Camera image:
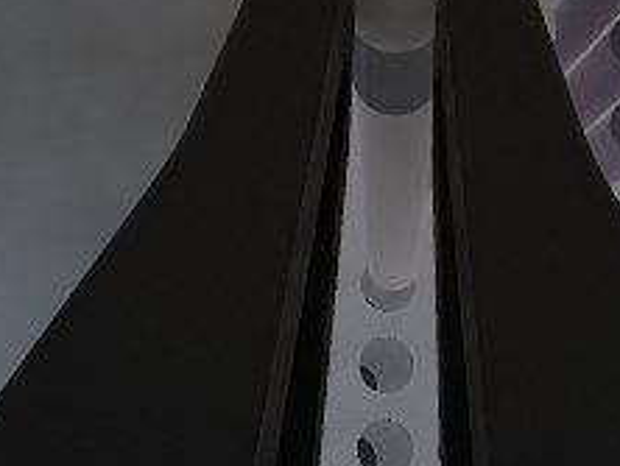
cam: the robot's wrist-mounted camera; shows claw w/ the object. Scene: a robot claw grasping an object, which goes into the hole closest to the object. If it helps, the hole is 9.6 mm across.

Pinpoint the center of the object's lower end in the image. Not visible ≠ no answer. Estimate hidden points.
(393, 267)
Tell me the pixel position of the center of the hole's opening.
(387, 284)
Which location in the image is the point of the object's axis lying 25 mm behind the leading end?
(393, 235)
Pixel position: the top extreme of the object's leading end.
(393, 242)
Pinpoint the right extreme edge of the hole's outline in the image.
(415, 285)
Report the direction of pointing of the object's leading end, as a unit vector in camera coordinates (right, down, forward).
[-0.03, 0.37, 0.93]
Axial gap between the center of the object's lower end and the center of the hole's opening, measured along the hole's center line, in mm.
Unclear from nearly end-on: probably 2 to 27 mm. A look from the side would help.
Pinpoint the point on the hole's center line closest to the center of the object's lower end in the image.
(394, 276)
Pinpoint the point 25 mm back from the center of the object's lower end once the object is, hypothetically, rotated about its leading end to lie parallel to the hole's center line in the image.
(419, 238)
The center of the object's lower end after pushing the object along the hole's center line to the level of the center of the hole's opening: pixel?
(386, 275)
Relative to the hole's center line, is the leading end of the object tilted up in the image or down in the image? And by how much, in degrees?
1° down
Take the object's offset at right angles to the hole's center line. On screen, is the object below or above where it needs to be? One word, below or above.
above
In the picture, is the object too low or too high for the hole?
It's too high in the picture.
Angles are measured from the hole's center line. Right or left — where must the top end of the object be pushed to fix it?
It must be pushed to the right.
